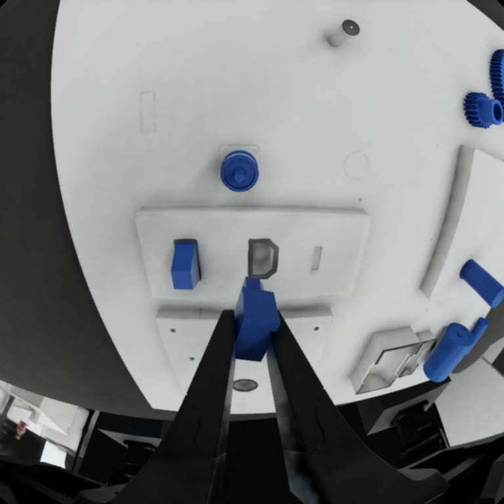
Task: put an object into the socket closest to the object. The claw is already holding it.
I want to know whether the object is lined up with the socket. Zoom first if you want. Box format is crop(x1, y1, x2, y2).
crop(160, 220, 340, 400)
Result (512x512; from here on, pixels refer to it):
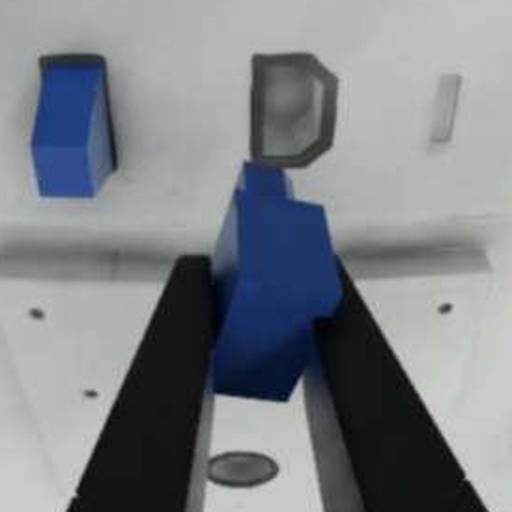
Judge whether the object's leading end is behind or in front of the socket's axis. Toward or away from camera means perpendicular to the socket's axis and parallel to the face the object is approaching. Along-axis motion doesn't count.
Behind
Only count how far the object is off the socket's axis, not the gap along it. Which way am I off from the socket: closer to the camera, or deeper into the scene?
Deeper into the scene.
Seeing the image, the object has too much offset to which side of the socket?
The left
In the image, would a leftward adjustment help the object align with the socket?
No
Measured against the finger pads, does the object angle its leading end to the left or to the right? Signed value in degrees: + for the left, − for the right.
0
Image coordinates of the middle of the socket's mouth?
(293,114)
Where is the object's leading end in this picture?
(254,209)
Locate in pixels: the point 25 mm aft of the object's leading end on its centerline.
(264,336)
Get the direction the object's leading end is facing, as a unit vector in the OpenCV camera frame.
[-0.06, -0.48, 0.88]
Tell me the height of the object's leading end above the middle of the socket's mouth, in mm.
21.9 mm
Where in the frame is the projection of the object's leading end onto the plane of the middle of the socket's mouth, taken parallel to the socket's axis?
(249,132)
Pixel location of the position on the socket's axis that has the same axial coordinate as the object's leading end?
(305,189)
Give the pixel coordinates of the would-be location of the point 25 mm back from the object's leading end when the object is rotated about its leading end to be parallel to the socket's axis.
(261,336)
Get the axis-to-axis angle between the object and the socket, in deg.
1°
